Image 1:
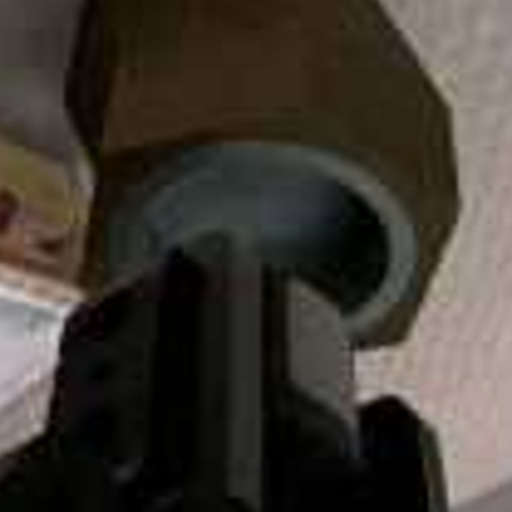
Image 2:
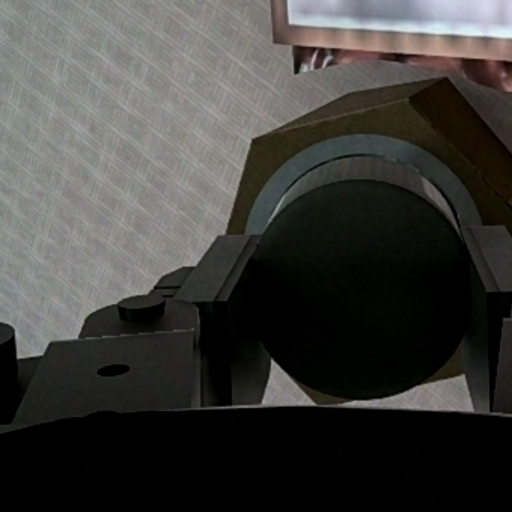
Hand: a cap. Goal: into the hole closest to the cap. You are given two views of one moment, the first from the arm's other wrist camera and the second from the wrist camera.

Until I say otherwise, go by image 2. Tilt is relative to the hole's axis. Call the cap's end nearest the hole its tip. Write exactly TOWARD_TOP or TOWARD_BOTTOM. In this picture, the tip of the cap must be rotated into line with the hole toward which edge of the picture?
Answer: TOWARD_BOTTOM

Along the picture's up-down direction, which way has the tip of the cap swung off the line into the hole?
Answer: Upward

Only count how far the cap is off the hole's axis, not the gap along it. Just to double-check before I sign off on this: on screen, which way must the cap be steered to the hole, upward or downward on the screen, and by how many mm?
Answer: Downward, 3.4 mm

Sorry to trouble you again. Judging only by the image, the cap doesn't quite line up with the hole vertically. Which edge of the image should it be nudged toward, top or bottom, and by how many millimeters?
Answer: Bottom, 3.4 mm
